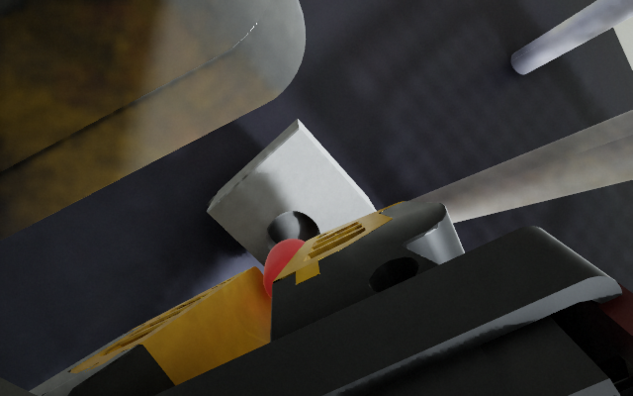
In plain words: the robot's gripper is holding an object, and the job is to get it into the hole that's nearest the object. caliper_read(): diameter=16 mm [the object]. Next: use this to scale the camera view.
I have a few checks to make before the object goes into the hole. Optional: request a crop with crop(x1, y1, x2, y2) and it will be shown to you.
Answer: crop(230, 200, 360, 330)
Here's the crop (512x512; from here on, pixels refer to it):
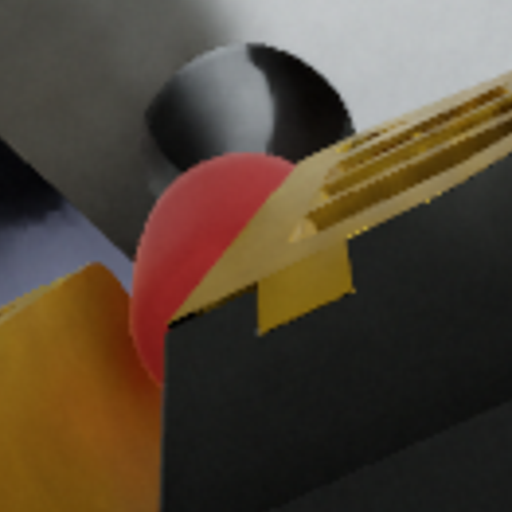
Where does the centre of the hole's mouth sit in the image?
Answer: (247, 146)
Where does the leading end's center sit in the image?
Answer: (248, 250)
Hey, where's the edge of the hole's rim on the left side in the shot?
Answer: (137, 149)
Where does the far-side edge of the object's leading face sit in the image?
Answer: (249, 347)
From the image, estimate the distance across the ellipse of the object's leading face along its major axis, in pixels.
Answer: 212 px
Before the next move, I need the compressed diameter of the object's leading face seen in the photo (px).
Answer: 197 px
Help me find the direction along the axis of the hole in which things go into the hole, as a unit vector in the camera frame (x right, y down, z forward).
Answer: [-0.06, -0.29, 0.96]
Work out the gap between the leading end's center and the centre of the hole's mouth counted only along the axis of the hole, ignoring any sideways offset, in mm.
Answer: 10 mm
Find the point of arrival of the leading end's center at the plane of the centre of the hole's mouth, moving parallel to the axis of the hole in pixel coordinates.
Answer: (247, 197)
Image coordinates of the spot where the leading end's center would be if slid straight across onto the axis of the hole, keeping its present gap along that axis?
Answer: (248, 196)
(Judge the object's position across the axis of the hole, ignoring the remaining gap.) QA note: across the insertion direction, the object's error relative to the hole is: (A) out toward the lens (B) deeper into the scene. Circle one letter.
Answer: B
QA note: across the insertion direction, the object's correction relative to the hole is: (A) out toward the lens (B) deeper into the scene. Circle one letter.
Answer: A
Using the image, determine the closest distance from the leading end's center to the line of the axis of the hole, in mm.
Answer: 4 mm
